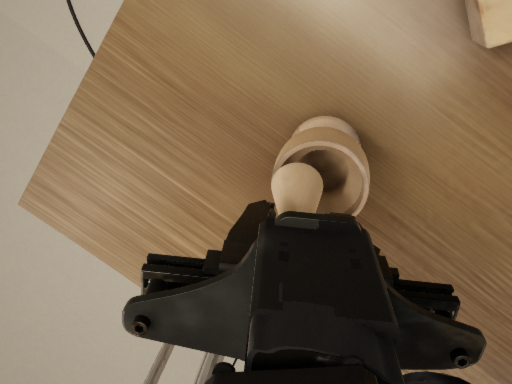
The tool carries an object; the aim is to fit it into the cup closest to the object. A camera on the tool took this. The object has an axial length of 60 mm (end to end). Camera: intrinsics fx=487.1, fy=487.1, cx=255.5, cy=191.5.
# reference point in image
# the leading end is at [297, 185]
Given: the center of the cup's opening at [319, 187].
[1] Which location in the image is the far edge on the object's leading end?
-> [293, 208]

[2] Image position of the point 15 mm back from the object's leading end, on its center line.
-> [296, 200]

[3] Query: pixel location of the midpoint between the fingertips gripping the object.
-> [295, 230]

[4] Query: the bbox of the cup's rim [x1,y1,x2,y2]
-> [276, 146, 363, 226]

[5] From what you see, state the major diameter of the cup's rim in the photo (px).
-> 88

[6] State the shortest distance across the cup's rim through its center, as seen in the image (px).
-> 80

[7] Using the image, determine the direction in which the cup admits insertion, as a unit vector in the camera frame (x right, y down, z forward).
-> [0.17, -0.39, 0.90]

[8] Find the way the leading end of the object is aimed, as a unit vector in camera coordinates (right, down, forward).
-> [0.08, -0.47, 0.88]

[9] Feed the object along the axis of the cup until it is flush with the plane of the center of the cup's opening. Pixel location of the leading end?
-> [297, 183]

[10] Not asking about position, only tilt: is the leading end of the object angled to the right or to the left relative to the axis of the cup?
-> left

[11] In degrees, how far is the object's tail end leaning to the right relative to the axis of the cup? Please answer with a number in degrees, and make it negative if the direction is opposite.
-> +5

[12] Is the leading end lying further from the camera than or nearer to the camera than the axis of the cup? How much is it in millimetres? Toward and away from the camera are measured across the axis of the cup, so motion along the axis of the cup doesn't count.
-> 0 mm

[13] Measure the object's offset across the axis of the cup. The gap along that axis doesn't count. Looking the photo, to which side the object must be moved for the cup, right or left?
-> Right

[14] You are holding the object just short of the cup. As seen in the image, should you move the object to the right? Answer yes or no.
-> Yes

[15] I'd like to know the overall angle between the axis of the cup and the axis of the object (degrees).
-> 6
